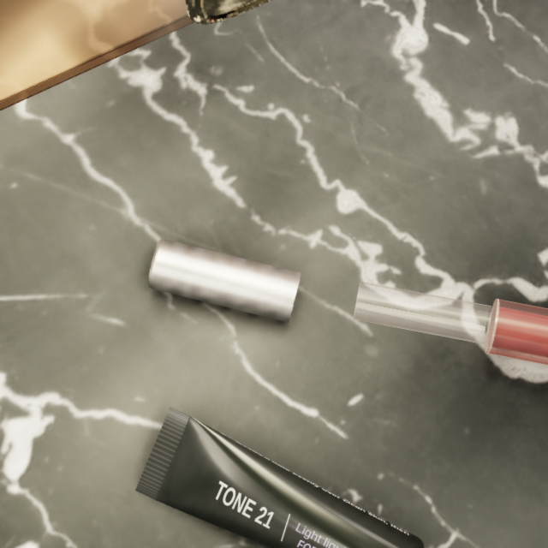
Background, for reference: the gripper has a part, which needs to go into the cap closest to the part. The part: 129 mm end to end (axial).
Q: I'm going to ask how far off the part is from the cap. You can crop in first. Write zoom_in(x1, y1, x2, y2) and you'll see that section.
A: zoom_in(270, 160, 510, 400)
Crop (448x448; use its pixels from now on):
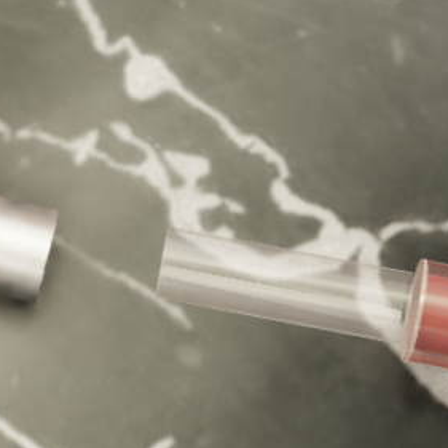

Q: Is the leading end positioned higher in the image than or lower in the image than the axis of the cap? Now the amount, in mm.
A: 4 mm higher

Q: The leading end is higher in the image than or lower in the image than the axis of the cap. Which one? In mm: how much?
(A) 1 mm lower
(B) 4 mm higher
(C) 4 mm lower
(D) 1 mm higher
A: B

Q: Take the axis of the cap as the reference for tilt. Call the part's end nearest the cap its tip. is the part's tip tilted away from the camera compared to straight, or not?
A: yes

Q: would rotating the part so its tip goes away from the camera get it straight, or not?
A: no

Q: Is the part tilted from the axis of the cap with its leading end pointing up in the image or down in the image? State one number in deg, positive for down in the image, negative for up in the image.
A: 3

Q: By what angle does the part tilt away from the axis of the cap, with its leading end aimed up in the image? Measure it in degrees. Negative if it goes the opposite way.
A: -3
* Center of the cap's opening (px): [47, 257]
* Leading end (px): [162, 261]
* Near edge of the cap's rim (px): [48, 257]
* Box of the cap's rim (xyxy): [37, 218, 56, 296]
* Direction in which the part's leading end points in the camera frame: [-0.98, -0.19, 0.10]
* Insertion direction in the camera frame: [-0.97, -0.24, 0.00]
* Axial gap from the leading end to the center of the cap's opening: 17 mm
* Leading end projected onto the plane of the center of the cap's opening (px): [52, 234]
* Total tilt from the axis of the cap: 7°
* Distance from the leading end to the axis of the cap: 4 mm
